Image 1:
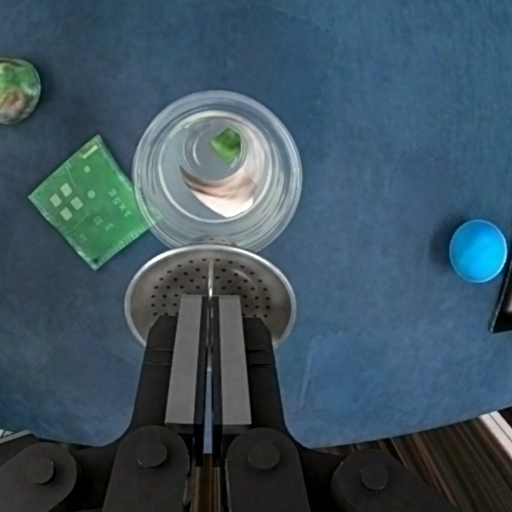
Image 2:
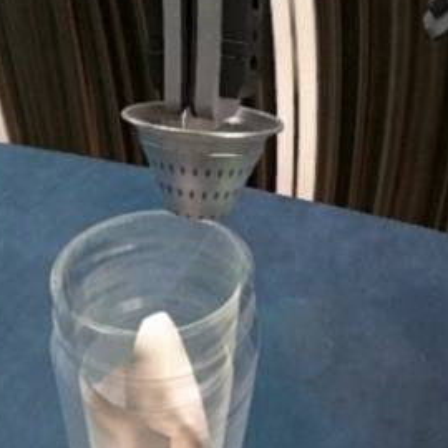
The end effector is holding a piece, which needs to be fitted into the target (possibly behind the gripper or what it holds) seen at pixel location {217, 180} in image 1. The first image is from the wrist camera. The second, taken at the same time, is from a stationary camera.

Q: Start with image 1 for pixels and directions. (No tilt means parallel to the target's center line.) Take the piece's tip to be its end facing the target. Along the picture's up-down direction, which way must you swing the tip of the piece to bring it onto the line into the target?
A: Downward
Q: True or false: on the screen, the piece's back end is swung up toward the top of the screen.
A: False
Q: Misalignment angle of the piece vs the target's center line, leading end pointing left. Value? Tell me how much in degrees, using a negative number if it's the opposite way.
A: -1
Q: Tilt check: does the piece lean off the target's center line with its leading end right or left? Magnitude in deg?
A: 1 degree right
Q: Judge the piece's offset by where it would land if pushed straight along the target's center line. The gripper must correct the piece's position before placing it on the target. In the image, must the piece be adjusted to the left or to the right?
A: To the right
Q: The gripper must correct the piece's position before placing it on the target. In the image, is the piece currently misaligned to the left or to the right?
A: To the left
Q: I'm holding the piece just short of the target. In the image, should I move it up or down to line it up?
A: up
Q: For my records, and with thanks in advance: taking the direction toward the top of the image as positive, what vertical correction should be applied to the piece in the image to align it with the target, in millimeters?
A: +25.9 mm
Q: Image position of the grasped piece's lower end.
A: [211, 260]
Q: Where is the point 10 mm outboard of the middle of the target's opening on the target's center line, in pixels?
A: [218, 184]
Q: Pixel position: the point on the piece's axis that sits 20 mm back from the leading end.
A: [210, 300]
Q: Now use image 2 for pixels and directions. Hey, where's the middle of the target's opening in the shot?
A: [151, 264]
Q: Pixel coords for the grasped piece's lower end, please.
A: [196, 207]
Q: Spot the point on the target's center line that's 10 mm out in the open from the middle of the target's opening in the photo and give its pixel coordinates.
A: [149, 233]
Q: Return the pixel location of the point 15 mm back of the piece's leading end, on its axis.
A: [200, 157]
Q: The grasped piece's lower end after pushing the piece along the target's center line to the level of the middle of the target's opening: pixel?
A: [197, 216]
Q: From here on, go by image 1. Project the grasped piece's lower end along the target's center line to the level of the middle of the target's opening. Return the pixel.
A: [211, 257]
